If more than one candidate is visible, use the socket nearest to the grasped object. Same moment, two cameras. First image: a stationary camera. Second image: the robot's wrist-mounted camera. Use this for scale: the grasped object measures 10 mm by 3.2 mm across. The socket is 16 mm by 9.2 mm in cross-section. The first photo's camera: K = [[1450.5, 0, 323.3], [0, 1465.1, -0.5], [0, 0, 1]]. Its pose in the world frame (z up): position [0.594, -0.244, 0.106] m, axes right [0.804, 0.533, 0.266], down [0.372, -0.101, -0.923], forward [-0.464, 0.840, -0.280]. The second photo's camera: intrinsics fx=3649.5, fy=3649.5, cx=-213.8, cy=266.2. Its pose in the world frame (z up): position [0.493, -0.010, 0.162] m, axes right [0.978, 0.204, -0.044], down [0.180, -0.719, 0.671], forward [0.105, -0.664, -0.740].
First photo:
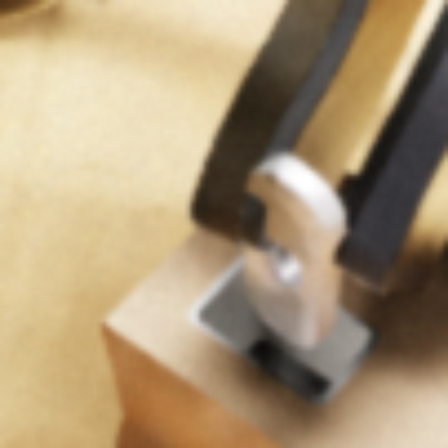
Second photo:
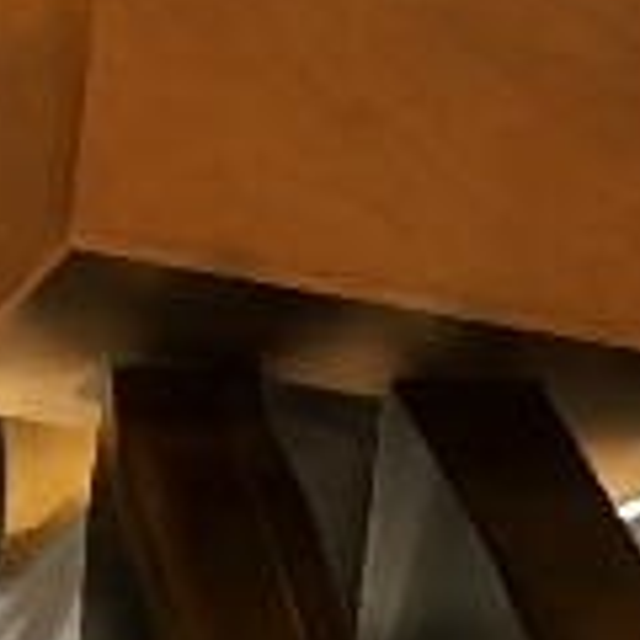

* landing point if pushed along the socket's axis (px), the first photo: (287, 326)
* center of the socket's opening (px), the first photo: (283, 325)
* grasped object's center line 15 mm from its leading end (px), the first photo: (294, 236)
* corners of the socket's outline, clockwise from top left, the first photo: (251, 256), (374, 334), (317, 401), (192, 316)
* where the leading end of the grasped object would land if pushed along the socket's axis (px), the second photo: (279, 406)
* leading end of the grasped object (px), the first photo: (287, 323)
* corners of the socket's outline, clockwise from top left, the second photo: (86, 399), (135, 356), (459, 412), (394, 452)
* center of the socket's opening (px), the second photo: (269, 405)
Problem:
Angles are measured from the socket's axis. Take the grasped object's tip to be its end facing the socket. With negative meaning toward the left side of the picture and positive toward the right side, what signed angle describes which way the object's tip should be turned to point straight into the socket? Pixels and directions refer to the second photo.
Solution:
+6°
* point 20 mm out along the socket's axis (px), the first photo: (269, 197)
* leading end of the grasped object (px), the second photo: (278, 417)
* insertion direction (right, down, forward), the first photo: [0.04, 0.73, 0.69]
